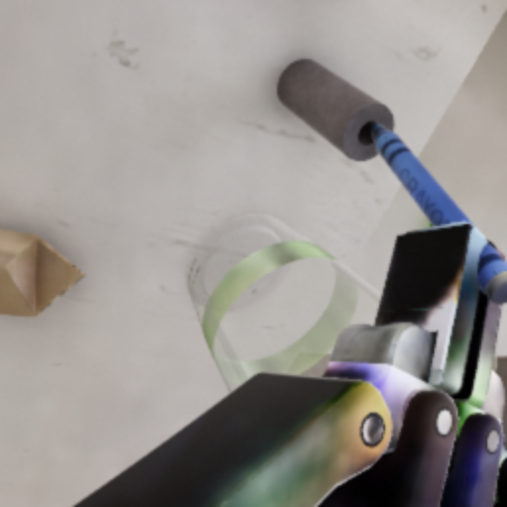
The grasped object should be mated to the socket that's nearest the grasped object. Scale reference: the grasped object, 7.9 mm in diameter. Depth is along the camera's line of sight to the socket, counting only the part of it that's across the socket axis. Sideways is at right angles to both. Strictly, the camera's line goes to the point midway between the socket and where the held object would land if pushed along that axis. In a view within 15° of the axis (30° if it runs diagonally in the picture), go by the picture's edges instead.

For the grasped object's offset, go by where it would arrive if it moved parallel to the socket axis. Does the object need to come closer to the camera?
No.
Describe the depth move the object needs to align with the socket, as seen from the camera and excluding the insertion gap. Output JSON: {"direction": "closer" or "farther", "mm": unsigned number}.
{"direction": "farther", "mm": 6}
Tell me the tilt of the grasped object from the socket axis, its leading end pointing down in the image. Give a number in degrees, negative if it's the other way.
-9
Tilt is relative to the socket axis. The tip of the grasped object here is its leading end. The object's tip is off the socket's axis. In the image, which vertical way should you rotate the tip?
Down
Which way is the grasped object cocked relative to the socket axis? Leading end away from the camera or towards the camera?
away
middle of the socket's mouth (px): (369, 133)
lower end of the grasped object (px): (374, 126)
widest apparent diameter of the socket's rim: 27 px
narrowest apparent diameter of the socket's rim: 19 px
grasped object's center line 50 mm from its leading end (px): (440, 209)
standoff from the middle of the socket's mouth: 0.006 m
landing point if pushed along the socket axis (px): (364, 119)
